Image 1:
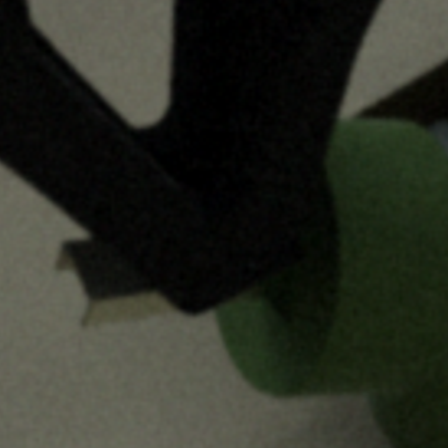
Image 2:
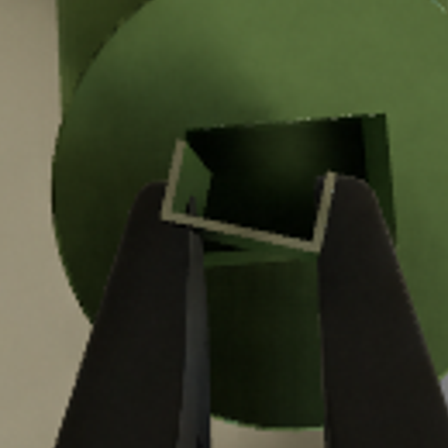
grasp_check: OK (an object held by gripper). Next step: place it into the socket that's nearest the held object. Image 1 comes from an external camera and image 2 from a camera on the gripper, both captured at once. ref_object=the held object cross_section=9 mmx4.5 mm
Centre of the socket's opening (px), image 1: (271,257)
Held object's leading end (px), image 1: (263,256)
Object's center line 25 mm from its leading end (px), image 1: (73,284)
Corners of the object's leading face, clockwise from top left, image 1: (253,215), (284,272), (273,296), (242,241)
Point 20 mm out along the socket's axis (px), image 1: (120,258)
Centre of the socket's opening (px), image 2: (291,190)
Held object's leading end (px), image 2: (261,218)
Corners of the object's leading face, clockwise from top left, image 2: (204,173), (331,200), (318,264), (191,236)
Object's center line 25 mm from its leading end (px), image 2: (247,195)
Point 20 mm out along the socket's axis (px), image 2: (316,199)
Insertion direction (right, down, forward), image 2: [0.00, 0.04, 1.00]
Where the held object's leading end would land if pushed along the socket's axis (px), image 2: (259,216)
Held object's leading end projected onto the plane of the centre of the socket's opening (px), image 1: (282,256)

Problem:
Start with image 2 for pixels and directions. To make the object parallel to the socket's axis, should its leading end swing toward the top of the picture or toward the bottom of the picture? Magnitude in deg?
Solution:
Up, 5°

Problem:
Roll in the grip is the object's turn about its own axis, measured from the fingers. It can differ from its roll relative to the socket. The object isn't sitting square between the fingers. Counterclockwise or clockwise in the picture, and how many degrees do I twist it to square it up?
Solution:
Counterclockwise, 14°

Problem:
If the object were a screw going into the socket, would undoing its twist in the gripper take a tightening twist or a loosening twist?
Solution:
It would take a loosening twist of 14 degrees.

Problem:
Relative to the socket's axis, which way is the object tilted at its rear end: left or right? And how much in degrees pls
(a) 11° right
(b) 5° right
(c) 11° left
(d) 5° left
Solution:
d

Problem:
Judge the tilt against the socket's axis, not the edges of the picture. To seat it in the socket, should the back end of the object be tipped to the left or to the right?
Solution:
right

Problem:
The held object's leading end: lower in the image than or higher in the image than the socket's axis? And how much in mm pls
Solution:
Lower, 2 mm

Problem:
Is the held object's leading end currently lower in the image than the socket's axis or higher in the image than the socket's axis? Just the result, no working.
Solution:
Lower

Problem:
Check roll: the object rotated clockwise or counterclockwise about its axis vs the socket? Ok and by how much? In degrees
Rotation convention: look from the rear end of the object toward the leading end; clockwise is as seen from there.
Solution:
Clockwise, 17°

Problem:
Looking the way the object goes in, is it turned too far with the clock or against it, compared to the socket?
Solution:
With it

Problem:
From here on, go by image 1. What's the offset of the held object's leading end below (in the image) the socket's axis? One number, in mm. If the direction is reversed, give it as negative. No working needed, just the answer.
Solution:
0

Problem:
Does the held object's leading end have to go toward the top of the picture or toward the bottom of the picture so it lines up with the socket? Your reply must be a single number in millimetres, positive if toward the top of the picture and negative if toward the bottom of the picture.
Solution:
0
